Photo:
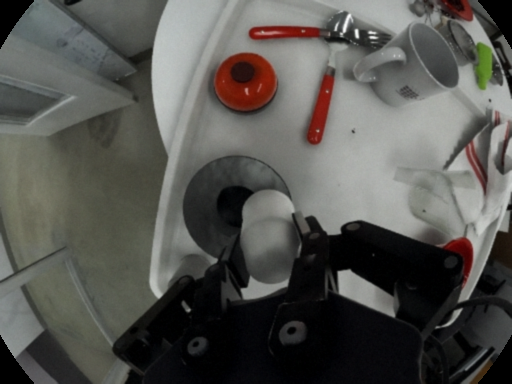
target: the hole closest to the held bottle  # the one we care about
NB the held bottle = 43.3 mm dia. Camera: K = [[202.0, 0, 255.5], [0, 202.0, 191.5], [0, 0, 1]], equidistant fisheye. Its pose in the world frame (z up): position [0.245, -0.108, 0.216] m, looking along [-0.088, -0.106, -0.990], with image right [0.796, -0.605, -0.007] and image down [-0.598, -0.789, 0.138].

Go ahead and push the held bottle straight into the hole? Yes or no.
No. Tilt the held bottle's tail end 11° up in the image, pivoting on its leading end. Shift the held bottle 2.73 cm left. Then guide it straight in.
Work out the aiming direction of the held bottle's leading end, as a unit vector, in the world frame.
[0.14, 0.14, -0.98]
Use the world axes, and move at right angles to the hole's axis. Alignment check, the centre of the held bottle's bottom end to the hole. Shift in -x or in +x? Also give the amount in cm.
-x, 2.21 cm
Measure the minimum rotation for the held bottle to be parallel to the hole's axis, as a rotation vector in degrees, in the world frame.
[-8, 8, 0]
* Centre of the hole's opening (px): (236, 212)
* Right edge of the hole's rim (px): (263, 213)
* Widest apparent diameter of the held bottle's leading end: 52 px
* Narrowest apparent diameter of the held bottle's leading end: 47 px
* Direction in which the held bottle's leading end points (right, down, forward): [0.03, -0.33, 0.94]
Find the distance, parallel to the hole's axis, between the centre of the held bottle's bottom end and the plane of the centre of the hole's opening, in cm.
Can't tell exactly at this size: probably 0.00 to 1.30 cm. A closer look would help.
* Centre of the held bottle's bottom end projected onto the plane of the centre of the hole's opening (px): (268, 212)
